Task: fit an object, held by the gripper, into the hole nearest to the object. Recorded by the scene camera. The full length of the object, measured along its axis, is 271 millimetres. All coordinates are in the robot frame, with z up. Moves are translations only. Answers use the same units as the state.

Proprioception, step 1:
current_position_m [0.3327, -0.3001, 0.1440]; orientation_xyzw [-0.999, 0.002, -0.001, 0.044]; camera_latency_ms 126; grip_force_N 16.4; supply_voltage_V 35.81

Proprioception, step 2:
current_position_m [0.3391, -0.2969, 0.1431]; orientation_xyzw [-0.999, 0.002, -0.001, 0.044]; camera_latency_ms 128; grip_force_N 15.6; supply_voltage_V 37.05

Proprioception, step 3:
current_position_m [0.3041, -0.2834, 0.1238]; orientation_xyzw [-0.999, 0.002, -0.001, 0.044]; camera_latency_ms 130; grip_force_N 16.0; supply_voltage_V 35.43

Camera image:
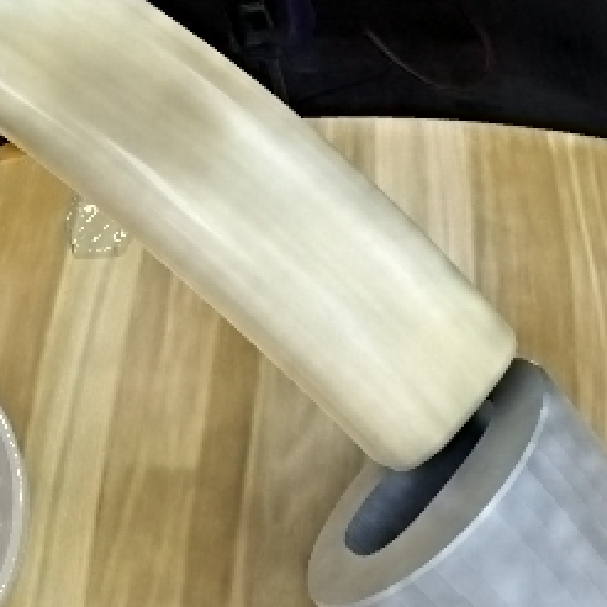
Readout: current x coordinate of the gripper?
0.3041

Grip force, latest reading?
16.0 N

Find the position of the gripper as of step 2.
[0.3391, -0.2969, 0.1431]

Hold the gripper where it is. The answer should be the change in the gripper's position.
[0.0000, 0.0000, 0.0000]
